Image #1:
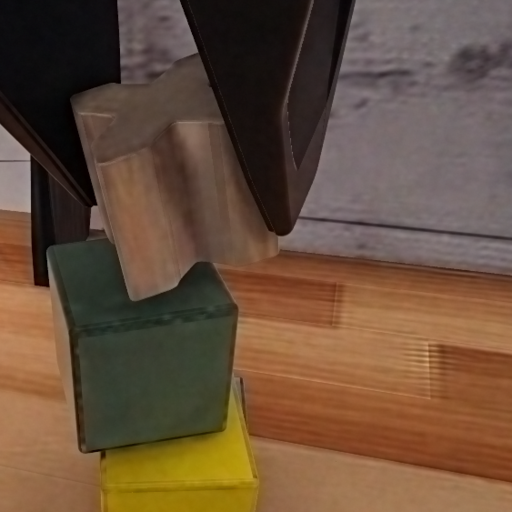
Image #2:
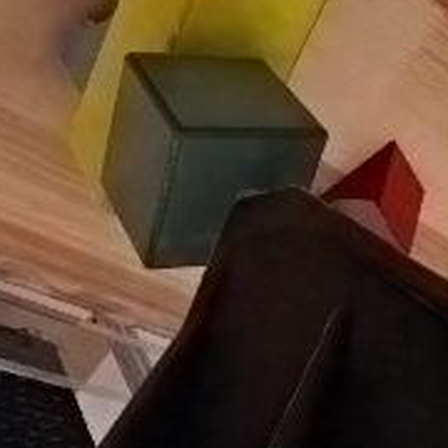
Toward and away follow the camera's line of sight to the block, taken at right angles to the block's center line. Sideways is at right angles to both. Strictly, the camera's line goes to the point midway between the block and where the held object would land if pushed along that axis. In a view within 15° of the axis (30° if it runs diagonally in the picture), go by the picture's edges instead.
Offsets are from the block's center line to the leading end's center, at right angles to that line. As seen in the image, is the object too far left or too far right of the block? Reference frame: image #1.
Too far right
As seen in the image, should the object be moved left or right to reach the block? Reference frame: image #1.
Left
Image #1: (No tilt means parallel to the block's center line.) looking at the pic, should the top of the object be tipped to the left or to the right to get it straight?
right
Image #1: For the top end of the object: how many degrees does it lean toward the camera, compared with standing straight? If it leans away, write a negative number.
+5.2°
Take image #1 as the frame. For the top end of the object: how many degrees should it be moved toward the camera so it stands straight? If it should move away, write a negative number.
-5.2°
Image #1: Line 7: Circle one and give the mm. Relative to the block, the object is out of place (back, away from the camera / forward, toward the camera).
Forward, toward the camera, 2 mm
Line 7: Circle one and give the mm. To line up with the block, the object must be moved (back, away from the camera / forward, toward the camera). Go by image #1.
Back, away from the camera, 2 mm
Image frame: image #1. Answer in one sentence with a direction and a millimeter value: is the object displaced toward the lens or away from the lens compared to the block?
It is displaced 2 mm toward the lens.
